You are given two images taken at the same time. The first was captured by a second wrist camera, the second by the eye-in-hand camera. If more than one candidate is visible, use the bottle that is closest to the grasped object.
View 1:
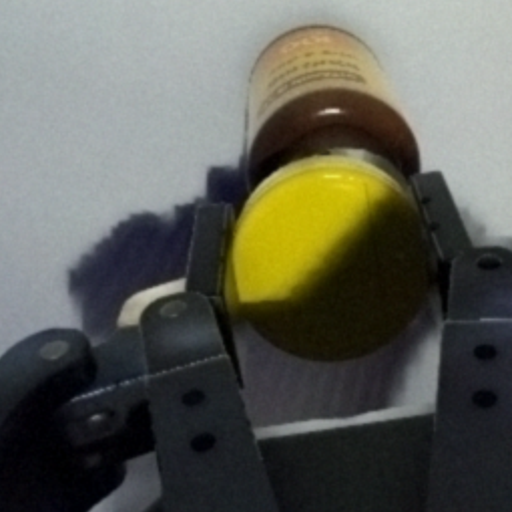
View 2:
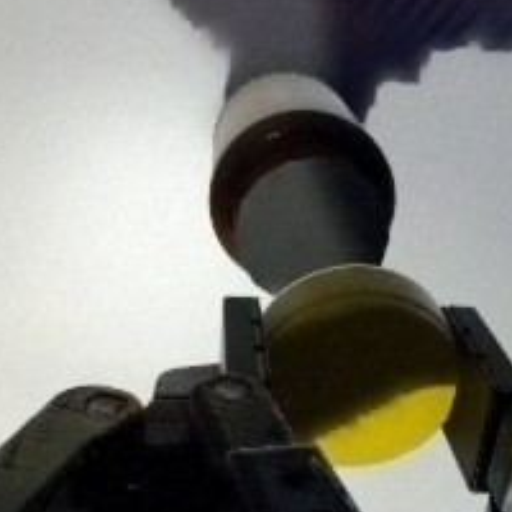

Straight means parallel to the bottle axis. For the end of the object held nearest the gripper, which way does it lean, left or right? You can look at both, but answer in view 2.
left
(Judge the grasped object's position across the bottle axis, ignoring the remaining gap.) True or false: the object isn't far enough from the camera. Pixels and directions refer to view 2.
False
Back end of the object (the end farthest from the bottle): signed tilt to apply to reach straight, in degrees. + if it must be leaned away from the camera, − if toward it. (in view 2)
-11°
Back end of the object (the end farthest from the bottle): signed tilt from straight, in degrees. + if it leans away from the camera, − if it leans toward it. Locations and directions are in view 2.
11°
